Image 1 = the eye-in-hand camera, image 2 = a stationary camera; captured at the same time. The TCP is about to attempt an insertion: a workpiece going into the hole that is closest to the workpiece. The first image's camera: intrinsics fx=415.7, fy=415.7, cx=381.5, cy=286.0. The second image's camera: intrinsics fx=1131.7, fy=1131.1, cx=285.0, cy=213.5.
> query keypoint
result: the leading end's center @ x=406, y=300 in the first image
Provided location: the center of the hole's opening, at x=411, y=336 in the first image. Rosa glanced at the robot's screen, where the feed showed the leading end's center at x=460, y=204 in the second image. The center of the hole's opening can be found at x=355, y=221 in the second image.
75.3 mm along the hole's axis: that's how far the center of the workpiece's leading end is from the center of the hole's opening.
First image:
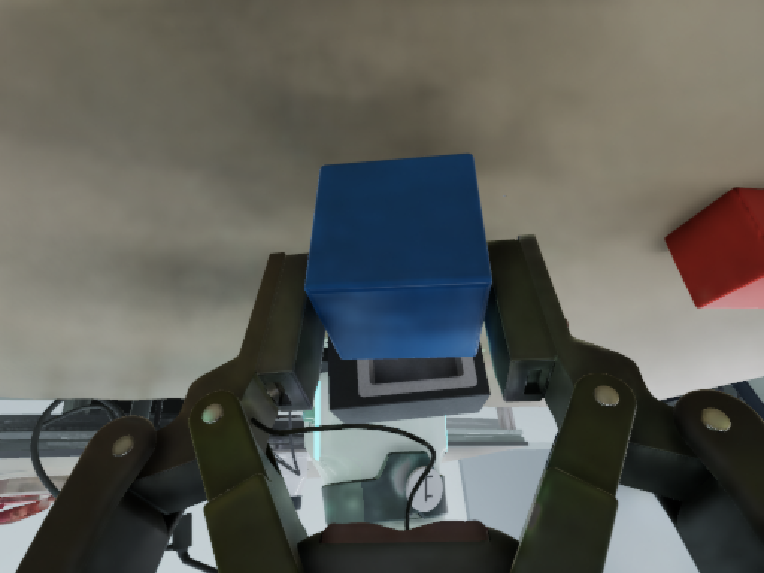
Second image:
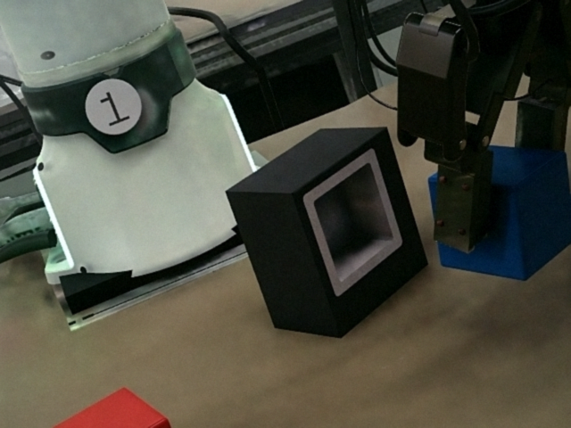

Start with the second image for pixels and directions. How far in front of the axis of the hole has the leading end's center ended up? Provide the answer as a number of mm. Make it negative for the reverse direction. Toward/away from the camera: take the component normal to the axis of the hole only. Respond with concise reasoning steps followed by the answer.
The second image: leading end at x=460, y=204, hole at x=355, y=221
The first image: leading end at x=406, y=300, hole at x=411, y=336
Let g be the gap along the axis, d the offset away from the second image's camera, and s the offset downward in the second image
s ≈ -11.5 mm
In the second image it looks 52.5 mm out along the axis: 0.74 g + 0.67 d + 0.01 s = 52.5
In the first image it looks -0.8 mm across the axis (right is positive): -0.89 d + 0.46 s = -0.8
Solving: g = 75.7 mm, d = -5.0 mm
Answer: +5.0
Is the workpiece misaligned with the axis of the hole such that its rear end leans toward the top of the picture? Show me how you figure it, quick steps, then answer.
Leading end at x=460, y=204
30 mm back along its center line: x=511, y=211
If it were straight, that would be at x=510, y=206
The difference has a component of 4.9 px toward the bottom of the picture
At about 2.05 px/mm, that's 4.9 / 2.05 = 2.4 mm
Its rear end leans asin(2.4 / 30) = 5° that way, so its leading end points toward the top of the picture
Answer: No
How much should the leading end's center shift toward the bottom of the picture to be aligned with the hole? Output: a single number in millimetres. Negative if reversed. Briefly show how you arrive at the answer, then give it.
Leading end at x=460, y=204, hole at x=355, y=221
Gap along the axis ≈ 75.3 mm
Pushed straight in, it lands at x=349, y=200
Its miss has a component of 20.7 px toward the top of the picture
Scale that way ≈ 1.8 px/mm
Offset = 20.7 / 1.8 = 11.5 mm
Answer: +11.5
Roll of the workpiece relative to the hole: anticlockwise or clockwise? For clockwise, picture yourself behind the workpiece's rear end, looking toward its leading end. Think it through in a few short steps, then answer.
Across its leading end, its midline runs from x=453, y=159 to x=466, y=247
Matched to the hole, that would run from x=451, y=161 to x=468, y=245
So it's rolled about 5° clockwise
Answer: Clockwise
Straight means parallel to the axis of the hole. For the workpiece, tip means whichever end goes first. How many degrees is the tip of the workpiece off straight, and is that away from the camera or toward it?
3°, toward the camera
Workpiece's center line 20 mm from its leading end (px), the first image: x=402, y=271
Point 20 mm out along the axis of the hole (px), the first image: x=410, y=323
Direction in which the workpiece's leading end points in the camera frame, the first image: [0.11, 0.53, 0.84]
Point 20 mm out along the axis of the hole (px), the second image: x=382, y=222
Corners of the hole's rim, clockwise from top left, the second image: x=312, y=201, x=369, y=161, x=394, y=239, x=340, y=282
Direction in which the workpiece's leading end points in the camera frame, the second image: [-0.73, -0.11, 0.67]
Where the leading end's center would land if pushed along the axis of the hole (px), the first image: x=411, y=357
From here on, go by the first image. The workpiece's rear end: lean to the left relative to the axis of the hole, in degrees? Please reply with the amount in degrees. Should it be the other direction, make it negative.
+1
